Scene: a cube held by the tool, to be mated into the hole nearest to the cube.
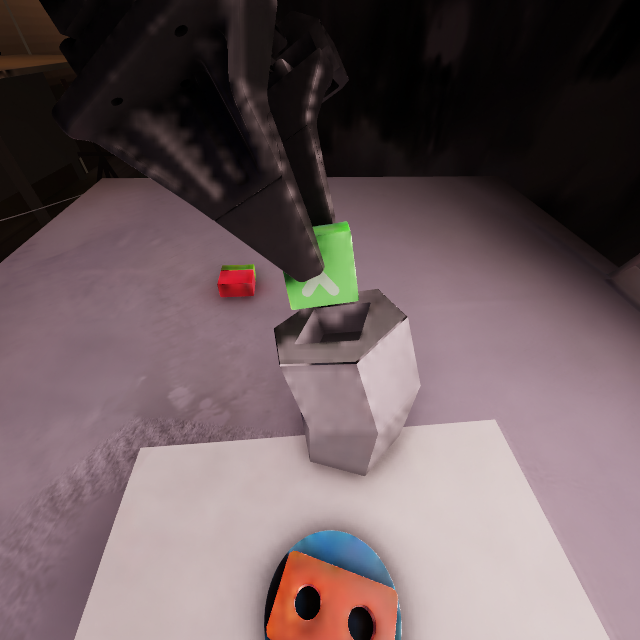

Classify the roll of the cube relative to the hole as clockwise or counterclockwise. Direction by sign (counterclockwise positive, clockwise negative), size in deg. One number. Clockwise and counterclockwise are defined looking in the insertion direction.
+17

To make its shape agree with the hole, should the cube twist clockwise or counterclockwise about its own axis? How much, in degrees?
17 degrees clockwise

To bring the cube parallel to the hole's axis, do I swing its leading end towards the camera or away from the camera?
Away

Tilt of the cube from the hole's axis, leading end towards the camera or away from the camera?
Towards

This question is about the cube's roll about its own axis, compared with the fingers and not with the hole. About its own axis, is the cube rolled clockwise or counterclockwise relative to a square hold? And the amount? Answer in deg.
13 degrees counterclockwise

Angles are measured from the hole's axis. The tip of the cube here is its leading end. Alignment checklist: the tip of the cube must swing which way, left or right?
right

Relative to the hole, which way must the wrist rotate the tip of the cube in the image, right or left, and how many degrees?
Right, 8 degrees

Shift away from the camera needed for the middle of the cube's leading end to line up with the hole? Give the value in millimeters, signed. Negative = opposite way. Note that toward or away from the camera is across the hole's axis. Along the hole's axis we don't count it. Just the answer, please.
+1

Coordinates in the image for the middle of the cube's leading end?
[325, 294]

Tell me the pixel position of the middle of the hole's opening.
[334, 322]

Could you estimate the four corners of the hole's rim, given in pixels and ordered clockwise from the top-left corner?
[314, 308], [371, 302], [359, 340], [294, 344]

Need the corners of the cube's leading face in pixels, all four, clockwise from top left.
[298, 288], [354, 280], [359, 301], [290, 310]

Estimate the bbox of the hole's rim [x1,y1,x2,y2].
[294, 302, 371, 344]

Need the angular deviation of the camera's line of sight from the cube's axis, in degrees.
71

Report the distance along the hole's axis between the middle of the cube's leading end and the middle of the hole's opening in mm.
15 mm

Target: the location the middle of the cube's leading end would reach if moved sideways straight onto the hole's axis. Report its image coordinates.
[324, 294]

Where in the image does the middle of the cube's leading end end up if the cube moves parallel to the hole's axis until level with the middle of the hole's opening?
[334, 322]

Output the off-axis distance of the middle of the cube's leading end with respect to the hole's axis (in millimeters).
1
